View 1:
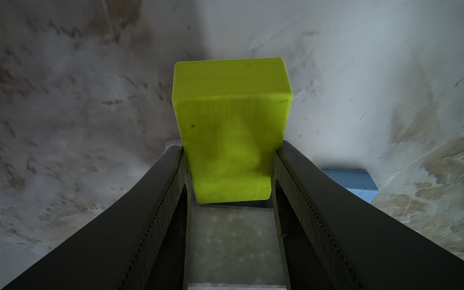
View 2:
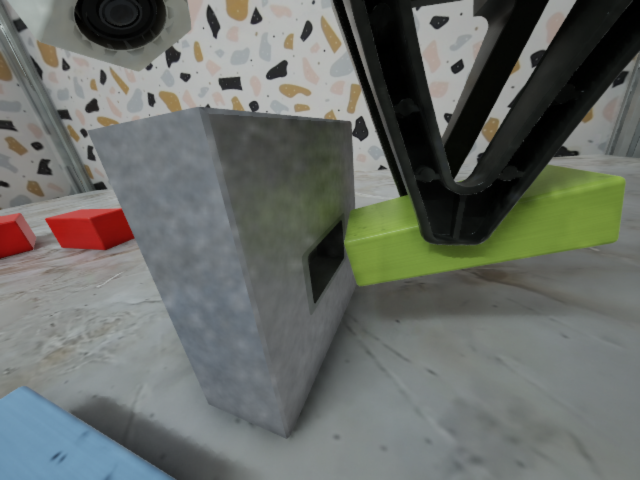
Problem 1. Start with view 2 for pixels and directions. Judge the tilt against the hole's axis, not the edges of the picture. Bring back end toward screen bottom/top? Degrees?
Toward screen bottom, 16.8°
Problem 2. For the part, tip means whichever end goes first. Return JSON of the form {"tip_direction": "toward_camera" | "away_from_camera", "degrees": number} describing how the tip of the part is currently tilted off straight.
{"tip_direction": "toward_camera", "degrees": 5.0}
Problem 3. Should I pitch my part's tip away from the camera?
Yes.
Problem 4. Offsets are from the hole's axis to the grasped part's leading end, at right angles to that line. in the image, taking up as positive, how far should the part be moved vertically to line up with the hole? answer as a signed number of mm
-4.8 mm
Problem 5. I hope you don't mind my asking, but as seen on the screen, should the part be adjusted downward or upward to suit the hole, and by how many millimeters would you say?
Downward, 4.8 mm
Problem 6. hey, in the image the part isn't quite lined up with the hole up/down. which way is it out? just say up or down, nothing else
up
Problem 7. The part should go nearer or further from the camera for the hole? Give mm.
Nearer, 3.1 mm.
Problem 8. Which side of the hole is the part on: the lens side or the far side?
the far side
